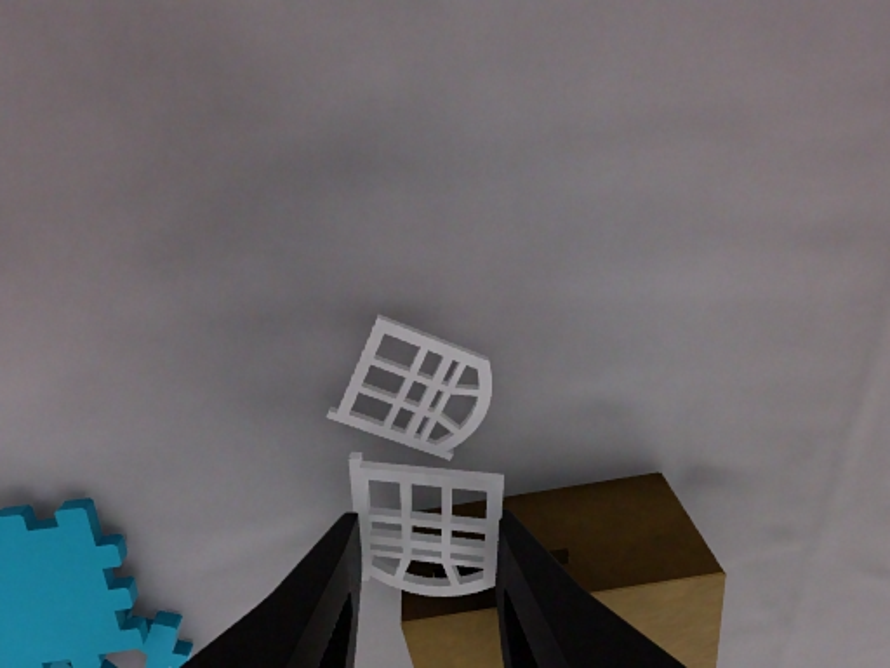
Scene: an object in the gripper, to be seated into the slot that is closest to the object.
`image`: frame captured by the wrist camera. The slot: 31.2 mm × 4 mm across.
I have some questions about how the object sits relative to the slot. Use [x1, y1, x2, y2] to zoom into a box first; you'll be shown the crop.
[110, 118, 660, 668]
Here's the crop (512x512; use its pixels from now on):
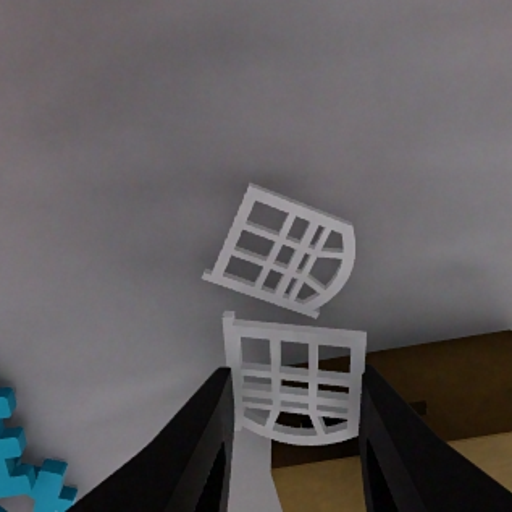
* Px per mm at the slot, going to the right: 4.1
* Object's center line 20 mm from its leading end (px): [294, 375]
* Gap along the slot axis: 0.3 cm
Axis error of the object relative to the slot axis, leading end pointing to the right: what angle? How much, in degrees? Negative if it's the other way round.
-10
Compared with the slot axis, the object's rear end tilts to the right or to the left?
Right
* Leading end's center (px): [295, 440]
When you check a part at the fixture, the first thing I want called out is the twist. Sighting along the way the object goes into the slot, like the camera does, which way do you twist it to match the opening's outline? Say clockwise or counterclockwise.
counterclockwise
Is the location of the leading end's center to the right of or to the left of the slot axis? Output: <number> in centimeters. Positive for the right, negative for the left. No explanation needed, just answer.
-1.7
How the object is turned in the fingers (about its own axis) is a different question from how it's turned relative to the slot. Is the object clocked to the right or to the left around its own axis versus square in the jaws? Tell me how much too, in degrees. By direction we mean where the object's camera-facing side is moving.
10° left
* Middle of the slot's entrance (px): [363, 417]
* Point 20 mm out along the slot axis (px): [353, 355]
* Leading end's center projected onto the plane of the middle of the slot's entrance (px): [297, 449]
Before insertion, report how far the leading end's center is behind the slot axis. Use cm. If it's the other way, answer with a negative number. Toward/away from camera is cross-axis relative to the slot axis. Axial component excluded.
-0.4
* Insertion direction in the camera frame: [0.16, 0.89, 0.43]
